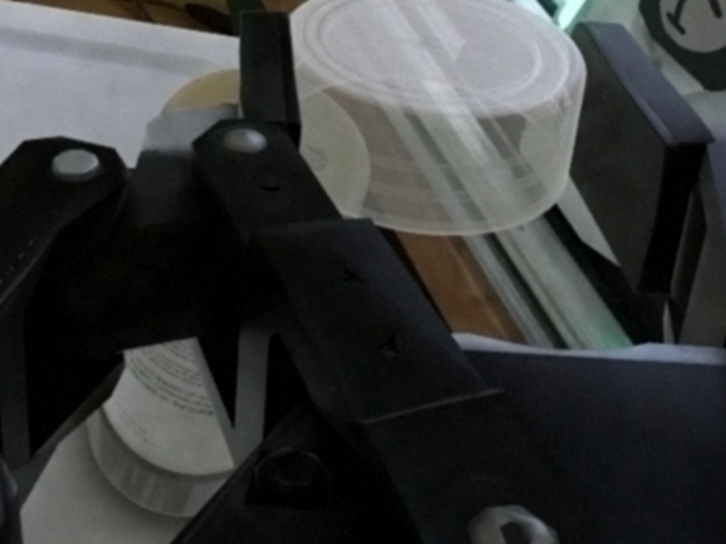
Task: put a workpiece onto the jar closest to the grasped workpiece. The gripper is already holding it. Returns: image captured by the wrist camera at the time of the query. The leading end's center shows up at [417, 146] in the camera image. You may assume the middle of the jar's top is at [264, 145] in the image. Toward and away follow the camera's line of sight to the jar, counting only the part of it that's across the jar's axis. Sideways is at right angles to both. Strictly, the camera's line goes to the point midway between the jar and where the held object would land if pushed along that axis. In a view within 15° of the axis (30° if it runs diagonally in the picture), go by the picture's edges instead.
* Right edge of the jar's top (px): [369, 185]
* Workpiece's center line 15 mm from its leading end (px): [428, 59]

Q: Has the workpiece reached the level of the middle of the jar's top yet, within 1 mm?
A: No
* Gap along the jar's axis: 26.4 mm
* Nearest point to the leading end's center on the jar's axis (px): [295, 40]
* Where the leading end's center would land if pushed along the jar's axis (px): [372, 249]

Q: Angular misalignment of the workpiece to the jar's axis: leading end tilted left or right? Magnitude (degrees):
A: Right, 12°

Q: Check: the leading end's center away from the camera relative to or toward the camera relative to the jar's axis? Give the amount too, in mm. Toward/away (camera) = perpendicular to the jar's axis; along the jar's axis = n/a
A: Toward, 13.1 mm

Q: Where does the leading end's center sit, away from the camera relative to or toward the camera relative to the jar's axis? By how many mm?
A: Toward, 13.1 mm

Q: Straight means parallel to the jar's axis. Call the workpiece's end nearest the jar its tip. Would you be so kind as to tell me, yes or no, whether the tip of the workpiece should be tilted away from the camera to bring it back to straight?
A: Yes

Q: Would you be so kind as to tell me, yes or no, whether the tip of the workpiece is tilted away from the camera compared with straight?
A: No
